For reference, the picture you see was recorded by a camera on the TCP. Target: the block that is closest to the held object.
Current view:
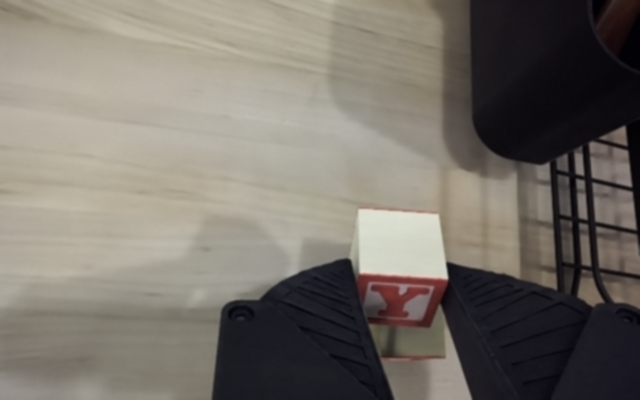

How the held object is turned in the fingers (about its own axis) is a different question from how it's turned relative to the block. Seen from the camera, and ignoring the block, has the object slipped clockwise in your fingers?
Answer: Yes
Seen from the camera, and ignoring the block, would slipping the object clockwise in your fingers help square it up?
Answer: No
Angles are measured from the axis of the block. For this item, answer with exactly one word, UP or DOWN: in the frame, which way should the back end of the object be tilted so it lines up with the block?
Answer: DOWN
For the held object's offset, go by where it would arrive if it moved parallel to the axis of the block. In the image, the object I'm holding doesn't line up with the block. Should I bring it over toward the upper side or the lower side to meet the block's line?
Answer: lower
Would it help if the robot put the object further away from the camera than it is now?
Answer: Yes
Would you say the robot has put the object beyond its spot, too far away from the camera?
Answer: No
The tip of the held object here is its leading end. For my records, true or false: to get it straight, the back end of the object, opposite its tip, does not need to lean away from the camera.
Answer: False
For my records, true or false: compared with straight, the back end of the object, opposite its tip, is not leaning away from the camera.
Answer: True
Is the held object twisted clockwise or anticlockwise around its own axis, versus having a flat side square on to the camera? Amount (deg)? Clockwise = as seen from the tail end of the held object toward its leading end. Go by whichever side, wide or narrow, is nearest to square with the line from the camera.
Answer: Anticlockwise, 15°
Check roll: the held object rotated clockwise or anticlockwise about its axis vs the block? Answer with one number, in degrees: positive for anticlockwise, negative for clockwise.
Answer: -8
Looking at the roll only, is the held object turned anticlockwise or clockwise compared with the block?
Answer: Clockwise
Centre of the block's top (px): (412, 319)
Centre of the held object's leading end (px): (387, 290)
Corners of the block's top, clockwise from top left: (378, 280), (441, 283), (446, 358), (381, 358)
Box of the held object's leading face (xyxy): [349, 256, 430, 328]
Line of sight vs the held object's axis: 36°
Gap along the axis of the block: 13.0 mm
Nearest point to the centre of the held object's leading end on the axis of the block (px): (429, 316)
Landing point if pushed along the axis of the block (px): (372, 295)
